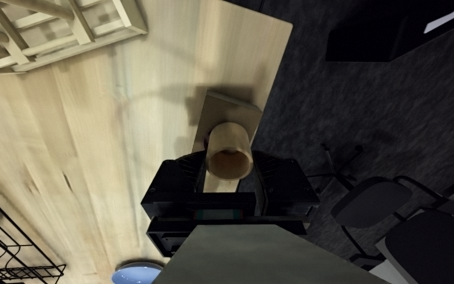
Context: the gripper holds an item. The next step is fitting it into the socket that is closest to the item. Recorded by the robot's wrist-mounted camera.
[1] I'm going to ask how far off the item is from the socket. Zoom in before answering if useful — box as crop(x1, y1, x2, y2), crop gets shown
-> crop(190, 100, 290, 200)
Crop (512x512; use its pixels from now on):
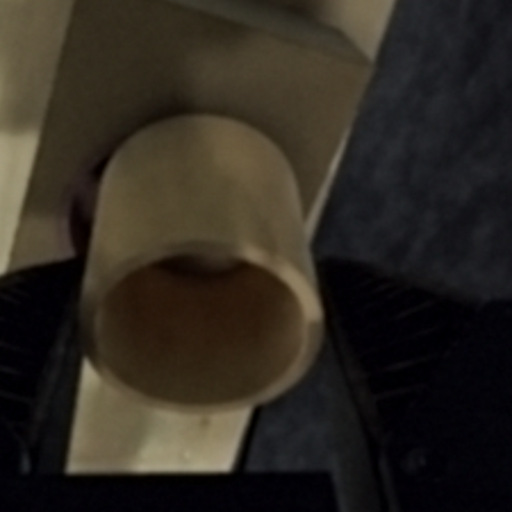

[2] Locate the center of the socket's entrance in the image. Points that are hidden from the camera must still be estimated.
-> (164, 227)

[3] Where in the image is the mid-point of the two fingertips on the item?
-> (199, 249)

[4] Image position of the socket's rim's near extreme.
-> (150, 140)

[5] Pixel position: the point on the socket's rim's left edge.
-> (70, 241)

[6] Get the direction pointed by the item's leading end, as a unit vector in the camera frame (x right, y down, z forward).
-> [0.00, -0.59, 0.81]

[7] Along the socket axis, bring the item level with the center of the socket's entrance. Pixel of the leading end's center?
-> (197, 192)

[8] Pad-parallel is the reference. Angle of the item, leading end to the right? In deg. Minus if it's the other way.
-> 0

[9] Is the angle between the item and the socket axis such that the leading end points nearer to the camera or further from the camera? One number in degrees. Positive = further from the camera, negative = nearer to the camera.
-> -6

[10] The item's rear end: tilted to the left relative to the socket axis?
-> Yes

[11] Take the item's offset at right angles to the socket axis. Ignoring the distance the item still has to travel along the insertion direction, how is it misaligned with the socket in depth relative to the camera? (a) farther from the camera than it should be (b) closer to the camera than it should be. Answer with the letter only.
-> b

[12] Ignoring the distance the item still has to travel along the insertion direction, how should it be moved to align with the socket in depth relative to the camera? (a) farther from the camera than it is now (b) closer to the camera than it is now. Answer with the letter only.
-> a
